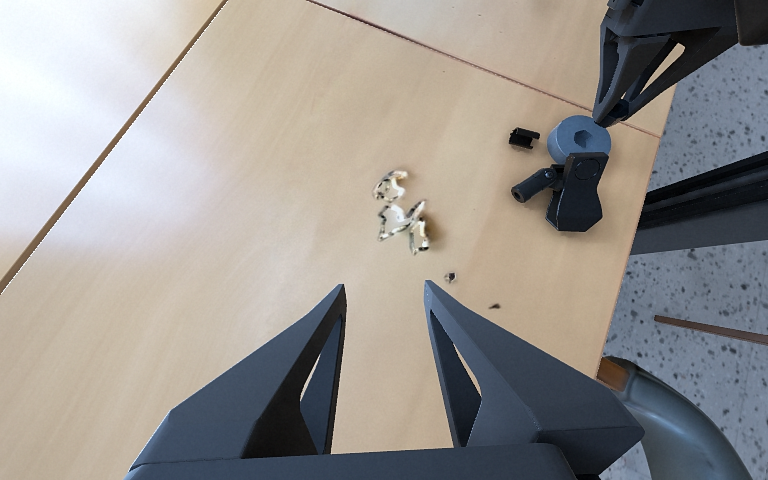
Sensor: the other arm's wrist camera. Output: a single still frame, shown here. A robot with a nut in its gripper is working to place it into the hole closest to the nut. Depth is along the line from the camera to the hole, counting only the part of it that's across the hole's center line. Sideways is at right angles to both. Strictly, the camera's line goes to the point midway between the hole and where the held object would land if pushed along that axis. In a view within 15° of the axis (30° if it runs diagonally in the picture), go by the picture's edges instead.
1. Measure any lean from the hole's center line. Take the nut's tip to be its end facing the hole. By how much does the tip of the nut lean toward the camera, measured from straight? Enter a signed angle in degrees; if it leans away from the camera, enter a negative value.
-13°
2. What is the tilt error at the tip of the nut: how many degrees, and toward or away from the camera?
13° away from the camera
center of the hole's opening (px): [583, 138]
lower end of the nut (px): [605, 118]
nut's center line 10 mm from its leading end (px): [612, 112]
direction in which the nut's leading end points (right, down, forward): [0.24, 0.12, 0.96]
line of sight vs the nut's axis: 41°
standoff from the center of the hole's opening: 31 mm
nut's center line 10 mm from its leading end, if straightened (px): [615, 111]
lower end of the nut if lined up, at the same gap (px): [610, 119]
